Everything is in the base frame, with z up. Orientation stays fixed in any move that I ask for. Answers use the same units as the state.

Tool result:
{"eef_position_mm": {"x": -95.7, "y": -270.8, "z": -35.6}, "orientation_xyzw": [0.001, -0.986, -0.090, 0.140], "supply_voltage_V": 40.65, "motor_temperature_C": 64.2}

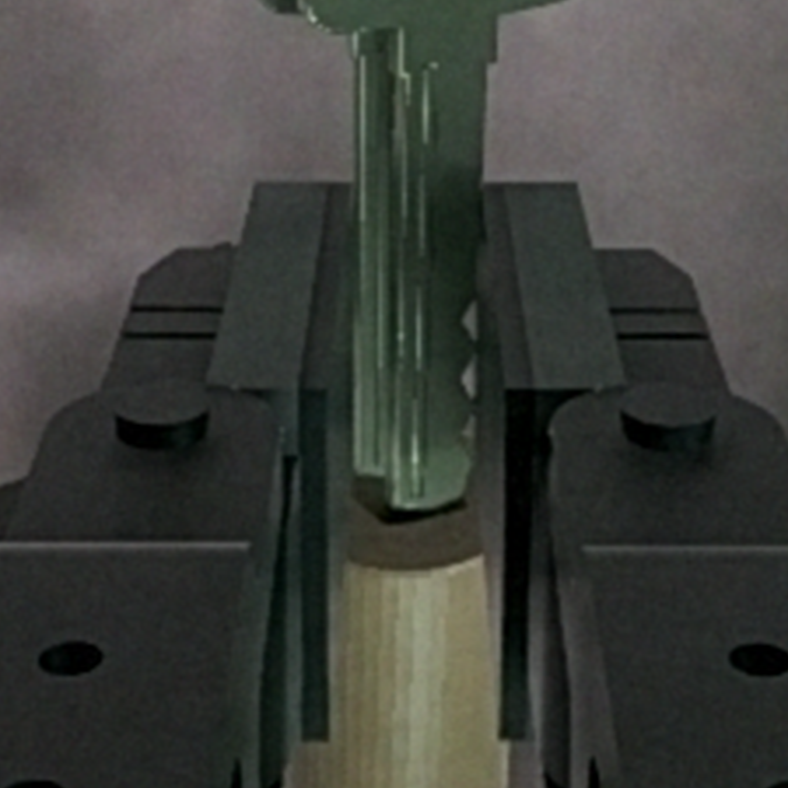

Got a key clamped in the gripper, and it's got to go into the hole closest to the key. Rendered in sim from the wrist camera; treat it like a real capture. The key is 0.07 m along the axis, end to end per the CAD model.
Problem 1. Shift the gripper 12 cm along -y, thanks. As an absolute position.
{"x": -95.7, "y": -390.8, "z": -35.6}
